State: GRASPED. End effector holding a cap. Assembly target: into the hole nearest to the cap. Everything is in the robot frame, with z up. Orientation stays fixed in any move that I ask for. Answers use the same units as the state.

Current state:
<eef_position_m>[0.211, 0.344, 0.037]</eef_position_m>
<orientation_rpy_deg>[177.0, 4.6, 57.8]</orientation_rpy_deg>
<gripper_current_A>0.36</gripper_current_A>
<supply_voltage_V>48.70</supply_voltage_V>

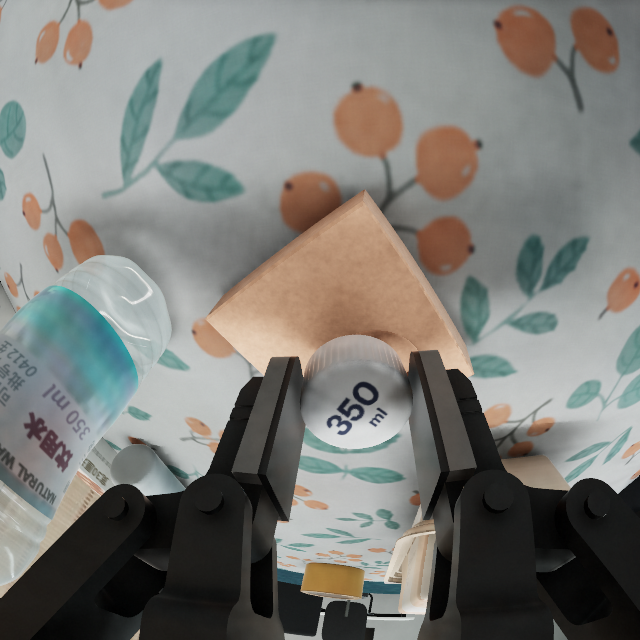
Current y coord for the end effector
0.344
